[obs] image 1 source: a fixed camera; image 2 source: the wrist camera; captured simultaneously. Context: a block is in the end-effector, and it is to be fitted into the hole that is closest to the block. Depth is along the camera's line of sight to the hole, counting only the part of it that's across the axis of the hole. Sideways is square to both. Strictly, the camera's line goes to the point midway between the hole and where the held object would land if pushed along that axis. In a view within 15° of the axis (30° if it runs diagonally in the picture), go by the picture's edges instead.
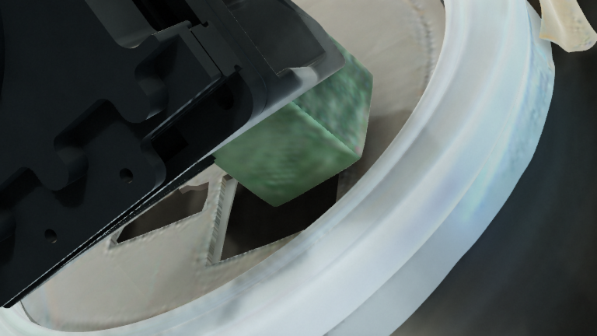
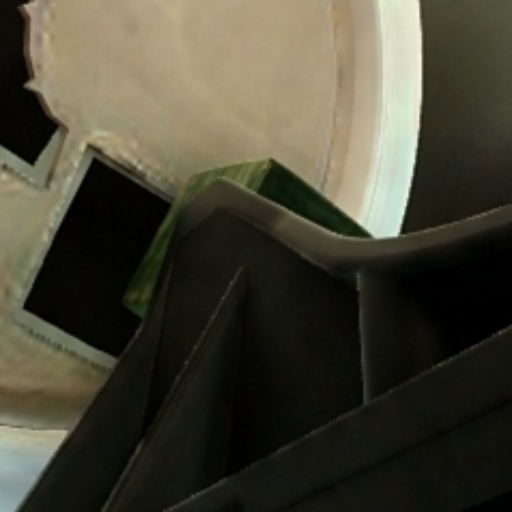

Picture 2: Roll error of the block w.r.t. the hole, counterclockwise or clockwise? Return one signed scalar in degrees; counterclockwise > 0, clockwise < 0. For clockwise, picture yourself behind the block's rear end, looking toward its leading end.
-7.4

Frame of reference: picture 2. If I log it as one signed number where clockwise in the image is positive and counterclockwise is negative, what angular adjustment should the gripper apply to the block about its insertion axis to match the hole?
-7.4°

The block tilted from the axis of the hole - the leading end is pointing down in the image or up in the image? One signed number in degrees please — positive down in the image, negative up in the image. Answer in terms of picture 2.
3.1

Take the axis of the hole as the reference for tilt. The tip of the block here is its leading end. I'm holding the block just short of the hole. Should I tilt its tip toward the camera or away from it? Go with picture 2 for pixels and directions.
Toward the camera.

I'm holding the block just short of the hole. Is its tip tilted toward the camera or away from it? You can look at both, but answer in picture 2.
Away from the camera.

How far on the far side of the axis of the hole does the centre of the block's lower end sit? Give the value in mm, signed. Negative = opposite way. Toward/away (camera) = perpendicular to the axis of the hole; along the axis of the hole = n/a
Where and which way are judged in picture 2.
17.7

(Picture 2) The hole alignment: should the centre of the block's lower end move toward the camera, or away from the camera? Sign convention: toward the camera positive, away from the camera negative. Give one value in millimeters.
17.7
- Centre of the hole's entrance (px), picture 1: (275, 195)
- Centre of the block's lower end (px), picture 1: (326, 142)
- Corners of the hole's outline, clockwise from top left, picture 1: (223, 175), (343, 124), (337, 217), (205, 269)
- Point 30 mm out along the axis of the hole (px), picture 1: (206, 109)
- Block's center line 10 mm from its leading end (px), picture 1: (297, 119)
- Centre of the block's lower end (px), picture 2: (212, 275)
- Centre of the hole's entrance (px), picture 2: (127, 271)
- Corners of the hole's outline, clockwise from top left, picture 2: (88, 141), (222, 228), (163, 393), (10, 323)
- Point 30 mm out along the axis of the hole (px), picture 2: (240, 281)
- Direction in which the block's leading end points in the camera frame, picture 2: [-0.53, 0.12, 0.84]
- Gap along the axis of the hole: 4.1 mm
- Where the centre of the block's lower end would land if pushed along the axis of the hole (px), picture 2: (198, 274)
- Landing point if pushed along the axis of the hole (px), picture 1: (334, 154)
